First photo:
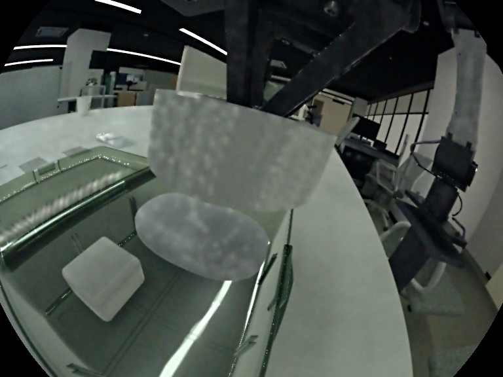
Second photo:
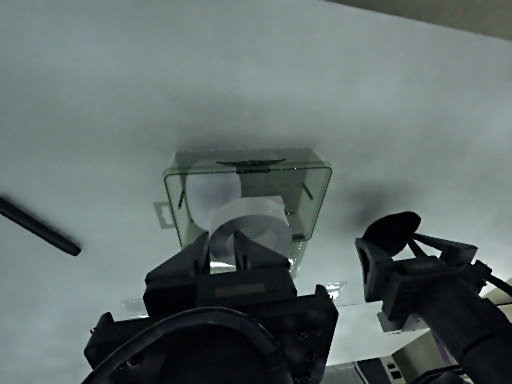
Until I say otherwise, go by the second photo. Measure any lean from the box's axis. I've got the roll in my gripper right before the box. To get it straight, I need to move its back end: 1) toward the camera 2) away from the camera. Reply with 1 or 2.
2
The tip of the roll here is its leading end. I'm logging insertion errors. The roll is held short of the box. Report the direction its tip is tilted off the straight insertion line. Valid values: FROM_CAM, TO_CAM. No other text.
FROM_CAM
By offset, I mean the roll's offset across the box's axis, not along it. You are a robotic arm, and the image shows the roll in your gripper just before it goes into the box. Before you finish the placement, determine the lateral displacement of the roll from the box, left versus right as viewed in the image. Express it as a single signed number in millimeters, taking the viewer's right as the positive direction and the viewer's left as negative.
-4.4 mm
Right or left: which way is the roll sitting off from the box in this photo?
left
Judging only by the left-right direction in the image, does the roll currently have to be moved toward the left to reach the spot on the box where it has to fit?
No
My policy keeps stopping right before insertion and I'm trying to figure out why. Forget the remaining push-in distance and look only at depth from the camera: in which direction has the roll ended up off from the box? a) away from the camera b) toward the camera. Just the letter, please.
b
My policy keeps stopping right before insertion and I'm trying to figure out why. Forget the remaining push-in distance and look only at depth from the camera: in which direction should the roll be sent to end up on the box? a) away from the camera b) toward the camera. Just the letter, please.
a
